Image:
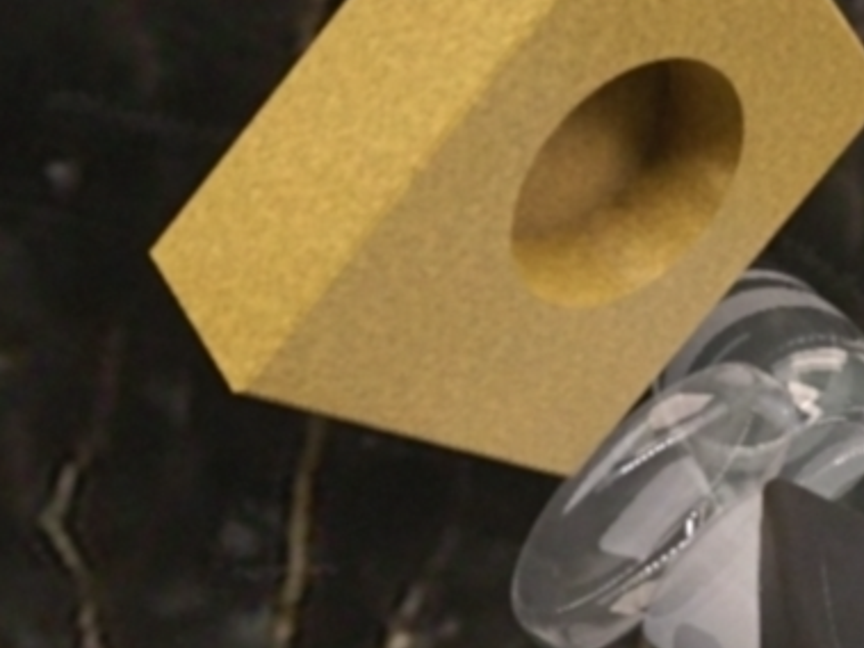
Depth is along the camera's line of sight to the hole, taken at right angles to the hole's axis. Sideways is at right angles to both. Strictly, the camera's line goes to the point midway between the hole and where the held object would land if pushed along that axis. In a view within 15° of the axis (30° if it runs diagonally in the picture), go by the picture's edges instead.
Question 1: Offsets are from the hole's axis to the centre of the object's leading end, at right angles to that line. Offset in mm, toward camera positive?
7.3 mm
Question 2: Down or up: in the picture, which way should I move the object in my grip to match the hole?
up
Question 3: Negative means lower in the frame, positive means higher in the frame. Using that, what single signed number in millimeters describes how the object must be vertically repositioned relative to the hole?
+25.6 mm
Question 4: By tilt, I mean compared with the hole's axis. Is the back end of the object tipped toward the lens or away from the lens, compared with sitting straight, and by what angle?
Away from the lens, 5.9°
